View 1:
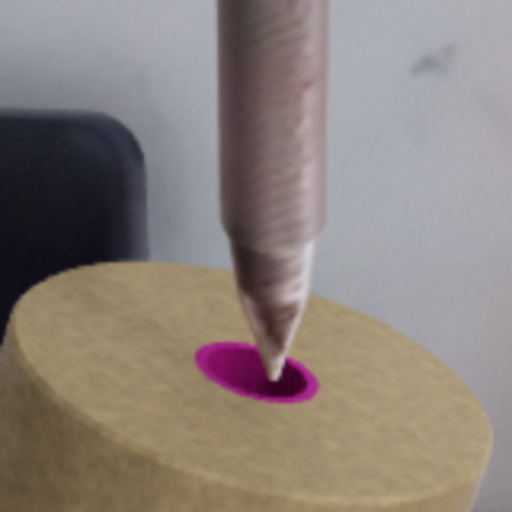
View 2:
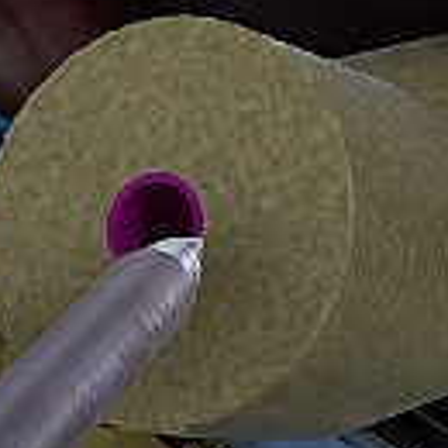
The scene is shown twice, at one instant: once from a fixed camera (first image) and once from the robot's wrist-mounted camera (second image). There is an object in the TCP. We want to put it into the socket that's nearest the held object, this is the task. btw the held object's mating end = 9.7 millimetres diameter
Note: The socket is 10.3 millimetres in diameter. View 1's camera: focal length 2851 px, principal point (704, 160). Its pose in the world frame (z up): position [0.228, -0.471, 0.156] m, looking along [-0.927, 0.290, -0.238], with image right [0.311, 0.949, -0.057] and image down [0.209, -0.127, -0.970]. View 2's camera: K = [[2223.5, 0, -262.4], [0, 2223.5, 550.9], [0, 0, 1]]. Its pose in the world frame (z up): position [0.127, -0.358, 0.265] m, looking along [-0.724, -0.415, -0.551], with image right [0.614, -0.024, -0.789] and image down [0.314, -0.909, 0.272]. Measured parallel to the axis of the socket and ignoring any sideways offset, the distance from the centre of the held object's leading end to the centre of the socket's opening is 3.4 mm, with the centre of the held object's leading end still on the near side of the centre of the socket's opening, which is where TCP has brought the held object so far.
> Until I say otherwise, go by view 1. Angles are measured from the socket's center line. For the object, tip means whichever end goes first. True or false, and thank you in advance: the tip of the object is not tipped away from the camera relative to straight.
False
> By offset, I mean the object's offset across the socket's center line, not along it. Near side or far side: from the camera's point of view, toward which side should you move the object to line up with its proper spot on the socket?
Far side
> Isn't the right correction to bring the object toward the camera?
No
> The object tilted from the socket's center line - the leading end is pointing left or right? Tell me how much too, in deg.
Right, 12 deg
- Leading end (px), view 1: (273, 377)
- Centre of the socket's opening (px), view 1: (257, 372)
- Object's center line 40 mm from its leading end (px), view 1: (273, 51)
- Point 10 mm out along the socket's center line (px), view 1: (284, 283)
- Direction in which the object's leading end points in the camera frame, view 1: [-0.10, 0.77, 0.64]
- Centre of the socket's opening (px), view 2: (153, 225)
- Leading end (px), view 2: (198, 241)
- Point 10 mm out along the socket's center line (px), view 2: (112, 216)
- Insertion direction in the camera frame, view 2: [0.62, -0.01, 0.78]
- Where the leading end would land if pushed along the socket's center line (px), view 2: (211, 243)
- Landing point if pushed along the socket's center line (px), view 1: (263, 408)
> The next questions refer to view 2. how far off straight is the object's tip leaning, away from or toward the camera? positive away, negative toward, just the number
+17°
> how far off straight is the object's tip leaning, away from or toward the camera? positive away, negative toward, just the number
+17°
